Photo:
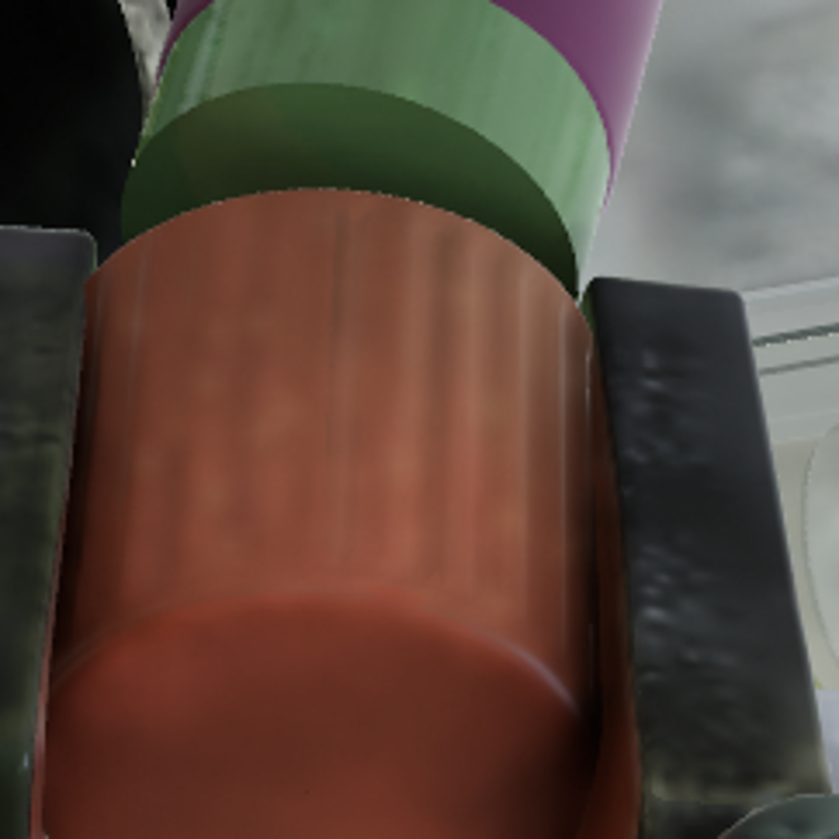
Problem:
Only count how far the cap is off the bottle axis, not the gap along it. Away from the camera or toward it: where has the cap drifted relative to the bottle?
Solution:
Away from it
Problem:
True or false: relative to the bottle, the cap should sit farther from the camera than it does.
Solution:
False
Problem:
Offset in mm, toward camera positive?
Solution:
-1.6 mm
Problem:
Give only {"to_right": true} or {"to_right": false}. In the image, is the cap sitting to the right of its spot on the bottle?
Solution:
{"to_right": true}
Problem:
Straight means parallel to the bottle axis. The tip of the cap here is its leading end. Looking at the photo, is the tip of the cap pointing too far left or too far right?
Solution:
It's pointing too far left.
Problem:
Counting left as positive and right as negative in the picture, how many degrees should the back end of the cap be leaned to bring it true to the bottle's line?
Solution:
10°
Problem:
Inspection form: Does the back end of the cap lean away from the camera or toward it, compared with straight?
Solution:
The back end leans 3° toward the camera.
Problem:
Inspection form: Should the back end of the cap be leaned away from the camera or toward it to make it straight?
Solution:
The back end should be leaned 3° away from the camera.
